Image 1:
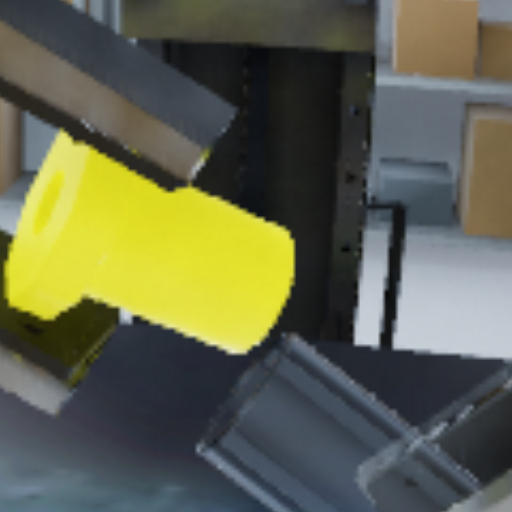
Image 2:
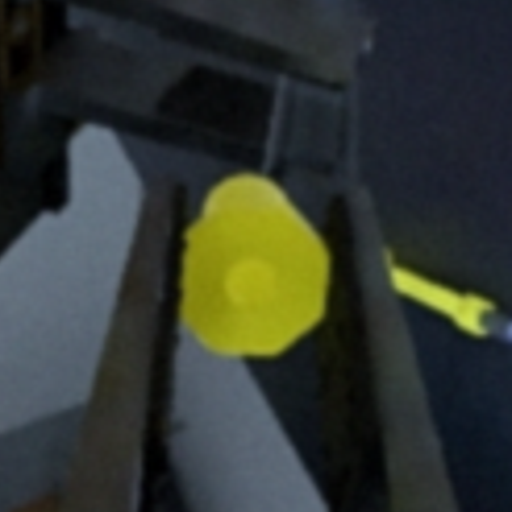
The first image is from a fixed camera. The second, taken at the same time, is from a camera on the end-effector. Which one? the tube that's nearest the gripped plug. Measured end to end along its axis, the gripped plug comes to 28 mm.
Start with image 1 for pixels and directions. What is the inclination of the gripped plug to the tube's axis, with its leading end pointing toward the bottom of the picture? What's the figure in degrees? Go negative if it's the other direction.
-14

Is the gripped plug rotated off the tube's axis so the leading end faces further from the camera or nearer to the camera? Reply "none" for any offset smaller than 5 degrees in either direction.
further

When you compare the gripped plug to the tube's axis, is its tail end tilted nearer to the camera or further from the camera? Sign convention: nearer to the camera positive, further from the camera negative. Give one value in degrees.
19

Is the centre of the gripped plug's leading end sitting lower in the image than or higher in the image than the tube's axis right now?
higher

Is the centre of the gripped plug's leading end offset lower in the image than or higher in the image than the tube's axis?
higher

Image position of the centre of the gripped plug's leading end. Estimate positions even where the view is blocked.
(260, 291)

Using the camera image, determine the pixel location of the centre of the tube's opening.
(242, 390)

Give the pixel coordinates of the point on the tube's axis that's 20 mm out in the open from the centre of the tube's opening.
(114, 292)

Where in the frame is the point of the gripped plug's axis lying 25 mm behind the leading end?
(75, 214)

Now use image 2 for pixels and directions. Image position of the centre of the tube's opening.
(308, 197)

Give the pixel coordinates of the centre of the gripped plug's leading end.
(246, 215)

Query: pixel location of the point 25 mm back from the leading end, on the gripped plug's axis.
(251, 274)

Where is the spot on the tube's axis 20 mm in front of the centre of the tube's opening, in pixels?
(301, 276)

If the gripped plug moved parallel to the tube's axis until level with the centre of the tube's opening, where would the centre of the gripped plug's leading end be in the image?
(250, 194)

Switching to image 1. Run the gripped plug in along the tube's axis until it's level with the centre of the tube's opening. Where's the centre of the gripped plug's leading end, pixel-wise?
(298, 321)
